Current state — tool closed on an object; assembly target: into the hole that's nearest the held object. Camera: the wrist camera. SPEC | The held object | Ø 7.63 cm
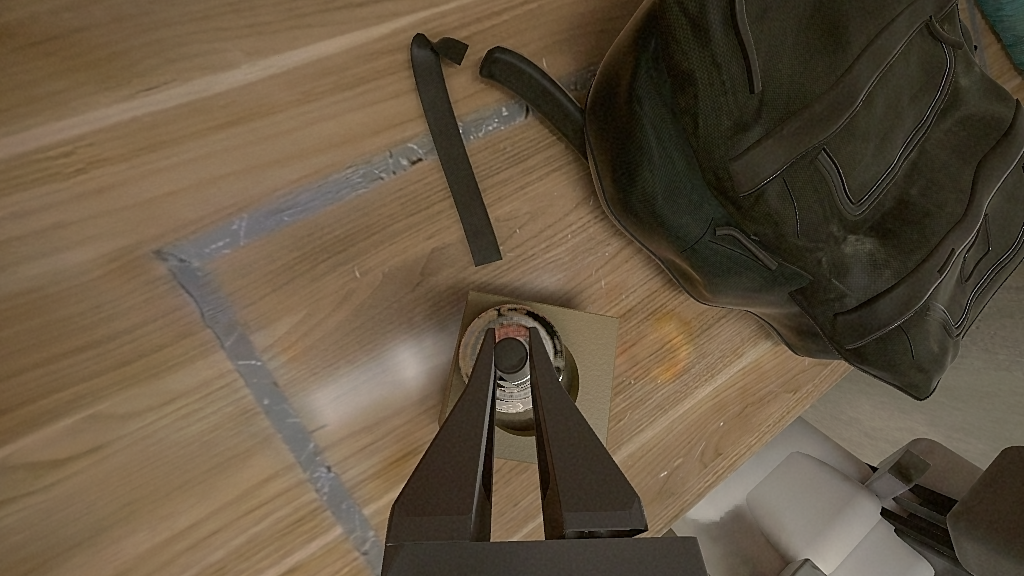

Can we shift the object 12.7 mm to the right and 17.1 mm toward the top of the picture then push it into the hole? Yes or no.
No. That move goes the wrong way. Tilt the object's rear end 7 deg to the right, pivoting on its leading end. Shift the object 12.7 mm to the right and 17.1 mm toward the bottom of the picture. Then slide it straight in.

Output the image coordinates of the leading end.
(512, 356)

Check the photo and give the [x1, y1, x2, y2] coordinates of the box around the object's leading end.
[459, 304, 564, 412]

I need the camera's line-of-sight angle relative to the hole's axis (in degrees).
9 deg

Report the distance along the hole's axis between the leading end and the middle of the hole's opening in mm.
Unclear when looking along the axis: probably 0 to 22 mm. A side view would settle it.

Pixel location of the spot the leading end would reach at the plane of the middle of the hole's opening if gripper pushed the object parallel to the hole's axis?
(510, 357)
